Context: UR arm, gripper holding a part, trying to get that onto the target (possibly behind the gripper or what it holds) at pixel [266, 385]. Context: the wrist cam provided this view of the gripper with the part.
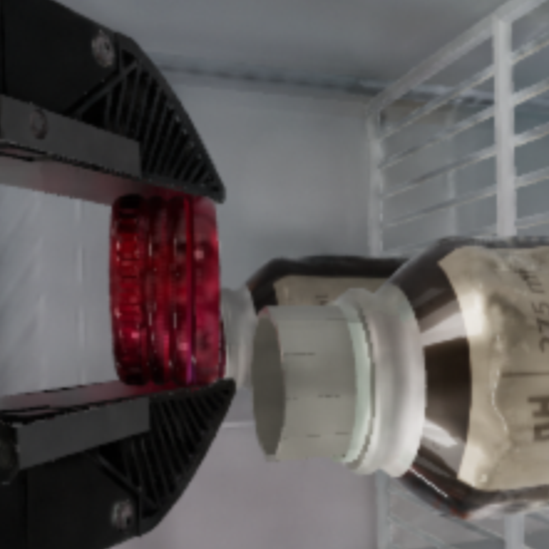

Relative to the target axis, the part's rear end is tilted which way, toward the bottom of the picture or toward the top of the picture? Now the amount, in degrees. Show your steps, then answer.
Leading end at [217, 291]
10 mm back along its center line: [164, 291]
If it were straight, that would be at [165, 291]
The difference has a component of 0.6 px toward the top of the picture
At about 5.0 px/mm, that's 0.6 / 5.0 = 0.1 mm
Its rear end leans asin(0.1 / 10) = 1° that way, so its leading end points toward the bottom of the picture
Answer: Up, 1 deg
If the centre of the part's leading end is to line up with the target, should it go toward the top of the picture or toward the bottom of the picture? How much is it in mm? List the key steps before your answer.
Leading end at [217, 291], target at [266, 385]
Gap along the axis ≈ 9.5 mm
Pushed straight on, it lands at [263, 291]
Its miss has a component of 93.8 px toward the top of the picture
Scale that way ≈ 4.76 px/mm
Offset = 93.8 / 4.76 = 19.7 mm
Answer: Down, 19.7 mm
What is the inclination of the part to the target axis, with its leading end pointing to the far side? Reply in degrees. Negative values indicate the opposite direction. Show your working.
If it were straight, the part would be seen about 80° from end-on
It's seen about 87° from end-on
Its rear end leans 87 - 80 = 7° to the far side, so its leading end points to the near side
Answer: -7
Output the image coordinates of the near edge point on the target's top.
[285, 388]
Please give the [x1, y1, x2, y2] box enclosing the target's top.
[250, 306, 285, 462]
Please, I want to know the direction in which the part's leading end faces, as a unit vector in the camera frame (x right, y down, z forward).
[0.94, -0.02, 0.35]
